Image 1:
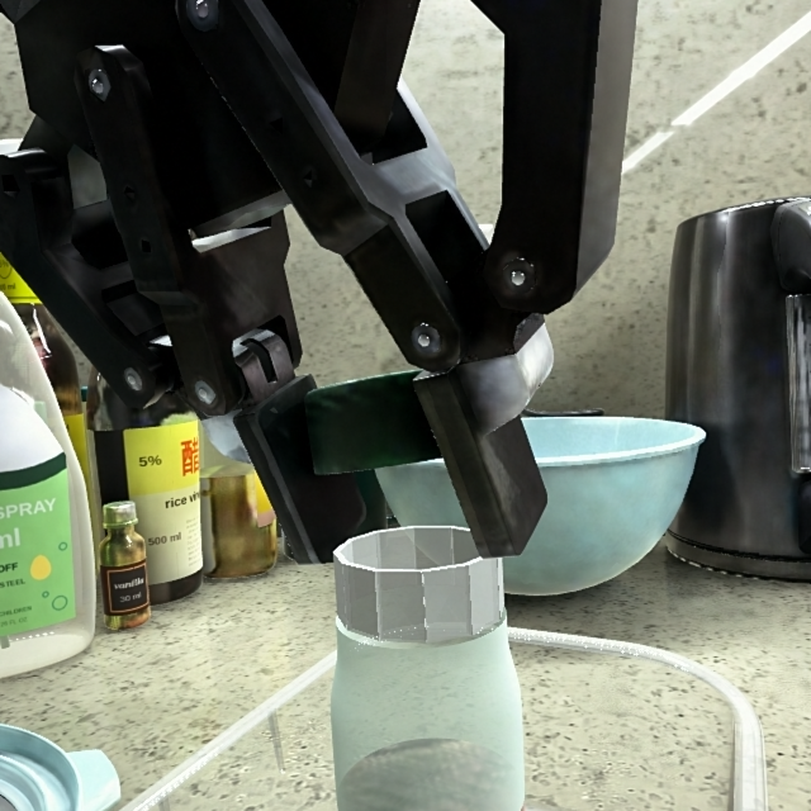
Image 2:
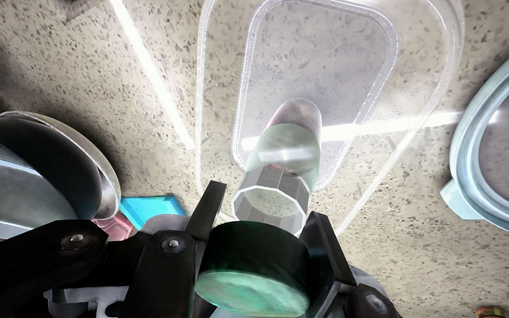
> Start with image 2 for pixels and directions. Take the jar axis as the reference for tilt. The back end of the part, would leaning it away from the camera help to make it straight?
No
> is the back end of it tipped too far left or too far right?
right
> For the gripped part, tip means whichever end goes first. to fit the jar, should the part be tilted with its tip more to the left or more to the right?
right
